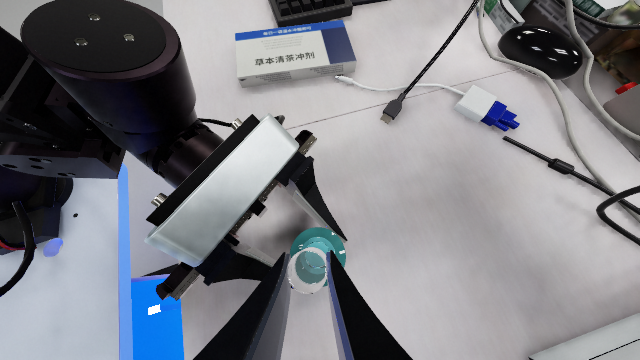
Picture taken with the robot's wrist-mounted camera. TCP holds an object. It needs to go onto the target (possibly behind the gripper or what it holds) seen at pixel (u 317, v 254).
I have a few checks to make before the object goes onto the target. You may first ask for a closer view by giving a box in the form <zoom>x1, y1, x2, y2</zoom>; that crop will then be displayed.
<zoom>280, 190, 380, 290</zoom>
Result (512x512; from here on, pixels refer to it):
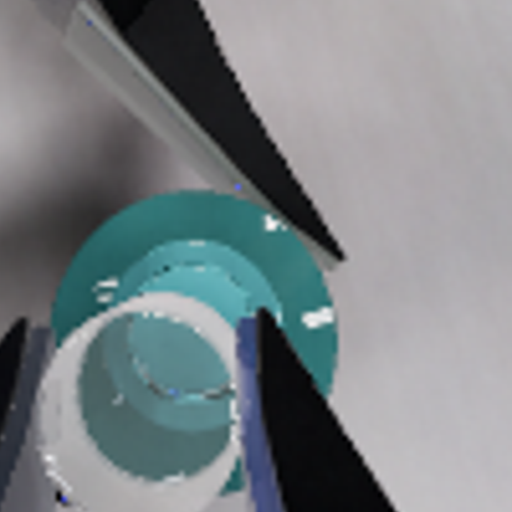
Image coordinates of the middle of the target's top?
(191, 328)
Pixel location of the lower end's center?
(162, 387)
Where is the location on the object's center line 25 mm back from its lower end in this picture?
(138, 416)
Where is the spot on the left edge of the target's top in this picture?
(129, 328)
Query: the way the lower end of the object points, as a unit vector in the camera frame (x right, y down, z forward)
[0.05, 0.29, 0.96]
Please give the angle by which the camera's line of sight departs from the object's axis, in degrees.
7°
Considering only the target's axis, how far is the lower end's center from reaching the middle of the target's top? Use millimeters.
Can't tell exactly when looking along the axis: about 0 to 13 mm. A side view would help.
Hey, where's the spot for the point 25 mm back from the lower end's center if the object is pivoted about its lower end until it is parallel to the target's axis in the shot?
(151, 396)
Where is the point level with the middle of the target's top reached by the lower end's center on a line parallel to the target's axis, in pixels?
(162, 387)
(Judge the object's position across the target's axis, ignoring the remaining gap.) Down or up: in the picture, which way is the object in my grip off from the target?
down
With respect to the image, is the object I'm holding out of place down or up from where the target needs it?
down
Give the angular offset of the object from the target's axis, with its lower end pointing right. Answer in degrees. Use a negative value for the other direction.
3
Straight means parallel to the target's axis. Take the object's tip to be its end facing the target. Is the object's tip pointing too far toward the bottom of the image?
No
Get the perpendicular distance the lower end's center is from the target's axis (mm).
7.2 mm
